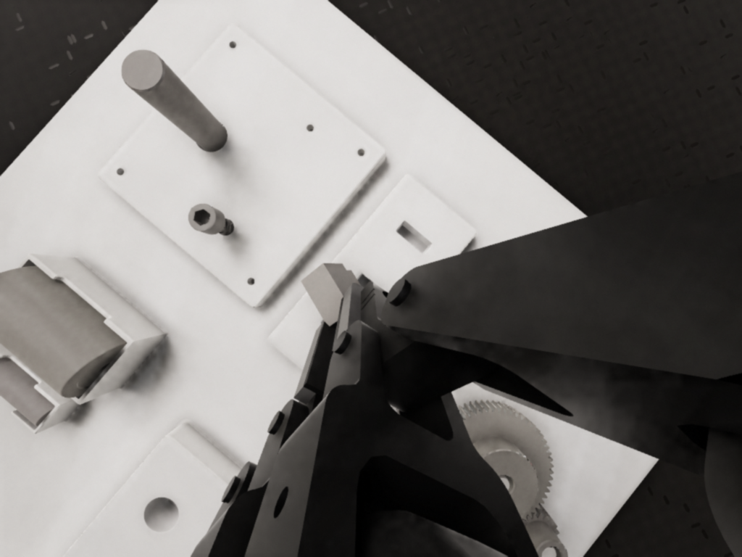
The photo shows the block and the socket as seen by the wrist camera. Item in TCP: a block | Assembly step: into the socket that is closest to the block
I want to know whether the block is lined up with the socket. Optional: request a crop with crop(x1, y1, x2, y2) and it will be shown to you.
crop(290, 240, 410, 360)
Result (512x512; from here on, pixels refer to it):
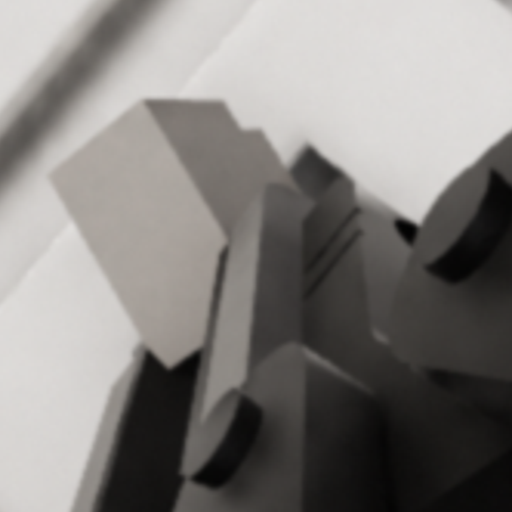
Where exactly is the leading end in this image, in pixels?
x=272, y=210
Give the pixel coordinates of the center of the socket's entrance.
x=338, y=219
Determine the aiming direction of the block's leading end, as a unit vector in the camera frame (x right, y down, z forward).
[0.35, -0.05, 0.94]
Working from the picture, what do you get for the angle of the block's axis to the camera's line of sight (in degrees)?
25
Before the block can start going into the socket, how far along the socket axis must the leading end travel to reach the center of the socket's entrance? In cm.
Can't tell exactly from nearly end-on: about 0.9 to 2.4 cm. A look from the side would help.
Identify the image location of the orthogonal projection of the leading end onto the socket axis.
x=339, y=223
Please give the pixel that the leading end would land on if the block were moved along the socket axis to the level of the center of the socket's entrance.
x=279, y=208
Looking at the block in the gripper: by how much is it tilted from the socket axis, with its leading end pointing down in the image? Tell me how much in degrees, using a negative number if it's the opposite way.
-4
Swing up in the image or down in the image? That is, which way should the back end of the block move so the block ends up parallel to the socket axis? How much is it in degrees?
4° up
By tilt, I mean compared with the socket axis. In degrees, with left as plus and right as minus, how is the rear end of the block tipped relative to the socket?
+21°
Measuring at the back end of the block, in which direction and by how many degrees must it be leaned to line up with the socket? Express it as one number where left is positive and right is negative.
-21°
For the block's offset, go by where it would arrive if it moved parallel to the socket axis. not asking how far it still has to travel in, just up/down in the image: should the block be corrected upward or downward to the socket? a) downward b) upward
a
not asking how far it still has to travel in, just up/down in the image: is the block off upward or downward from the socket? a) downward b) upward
b
